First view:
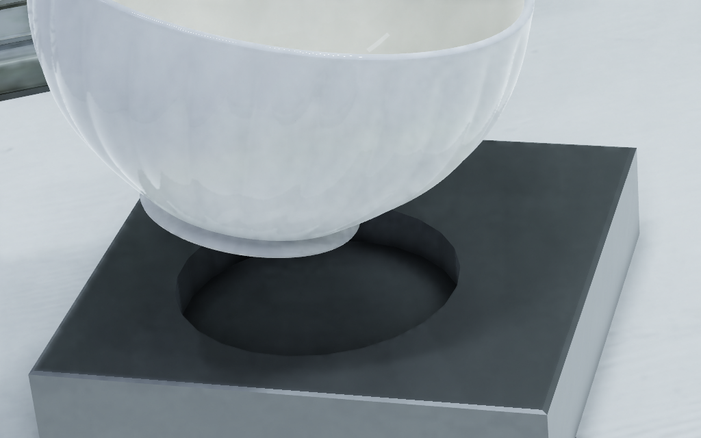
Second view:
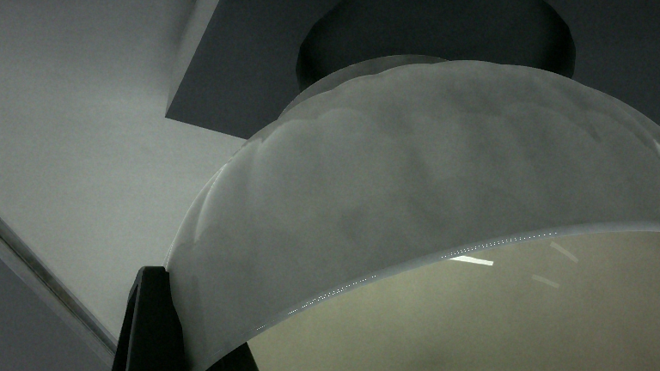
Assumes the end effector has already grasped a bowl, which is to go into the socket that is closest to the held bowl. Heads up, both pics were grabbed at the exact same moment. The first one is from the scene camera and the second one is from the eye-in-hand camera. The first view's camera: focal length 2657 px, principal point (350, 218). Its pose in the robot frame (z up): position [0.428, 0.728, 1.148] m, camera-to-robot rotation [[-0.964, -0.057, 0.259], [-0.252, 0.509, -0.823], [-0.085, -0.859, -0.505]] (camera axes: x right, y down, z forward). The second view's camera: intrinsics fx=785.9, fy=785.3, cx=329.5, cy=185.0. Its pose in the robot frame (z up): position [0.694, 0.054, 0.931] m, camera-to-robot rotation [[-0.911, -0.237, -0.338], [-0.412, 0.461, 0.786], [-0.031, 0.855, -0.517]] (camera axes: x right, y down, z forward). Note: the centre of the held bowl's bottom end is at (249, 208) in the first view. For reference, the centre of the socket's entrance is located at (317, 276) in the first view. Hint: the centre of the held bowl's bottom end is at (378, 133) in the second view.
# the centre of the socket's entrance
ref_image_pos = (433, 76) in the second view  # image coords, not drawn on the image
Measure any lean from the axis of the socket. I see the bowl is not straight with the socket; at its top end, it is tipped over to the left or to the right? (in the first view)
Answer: It is tipped to the right.

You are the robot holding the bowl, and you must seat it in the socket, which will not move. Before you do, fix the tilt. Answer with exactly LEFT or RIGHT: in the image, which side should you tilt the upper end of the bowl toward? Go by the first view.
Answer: LEFT

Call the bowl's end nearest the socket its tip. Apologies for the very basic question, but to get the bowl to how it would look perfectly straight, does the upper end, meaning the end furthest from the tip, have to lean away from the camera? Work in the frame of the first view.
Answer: No

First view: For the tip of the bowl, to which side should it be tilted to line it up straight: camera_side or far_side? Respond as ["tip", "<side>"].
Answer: ["tip", "far_side"]

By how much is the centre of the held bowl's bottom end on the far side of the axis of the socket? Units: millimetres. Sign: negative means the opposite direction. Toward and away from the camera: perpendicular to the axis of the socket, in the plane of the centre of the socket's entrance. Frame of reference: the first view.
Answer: 1.6

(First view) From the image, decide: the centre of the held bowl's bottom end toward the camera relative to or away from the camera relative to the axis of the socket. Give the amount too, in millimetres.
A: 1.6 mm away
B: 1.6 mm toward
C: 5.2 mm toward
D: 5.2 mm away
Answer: A

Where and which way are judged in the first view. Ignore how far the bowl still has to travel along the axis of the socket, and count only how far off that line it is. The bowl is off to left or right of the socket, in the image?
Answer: Left
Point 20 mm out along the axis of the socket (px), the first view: (309, 207)
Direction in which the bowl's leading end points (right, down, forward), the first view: [-0.14, 0.90, 0.42]
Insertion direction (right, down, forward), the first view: [0.08, 0.86, 0.51]
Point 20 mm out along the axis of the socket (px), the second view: (436, 139)
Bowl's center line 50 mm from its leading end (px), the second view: (436, 318)
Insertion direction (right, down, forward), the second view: [0.03, -0.86, 0.52]
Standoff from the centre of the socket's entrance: 20.7 mm
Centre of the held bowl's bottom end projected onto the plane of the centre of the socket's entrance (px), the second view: (377, 67)
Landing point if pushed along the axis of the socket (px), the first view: (258, 280)

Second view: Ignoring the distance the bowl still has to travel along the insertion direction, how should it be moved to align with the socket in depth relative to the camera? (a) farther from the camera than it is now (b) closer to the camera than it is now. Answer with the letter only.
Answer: a

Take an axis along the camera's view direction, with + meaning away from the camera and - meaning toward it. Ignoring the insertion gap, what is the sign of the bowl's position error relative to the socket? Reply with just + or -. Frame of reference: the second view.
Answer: -
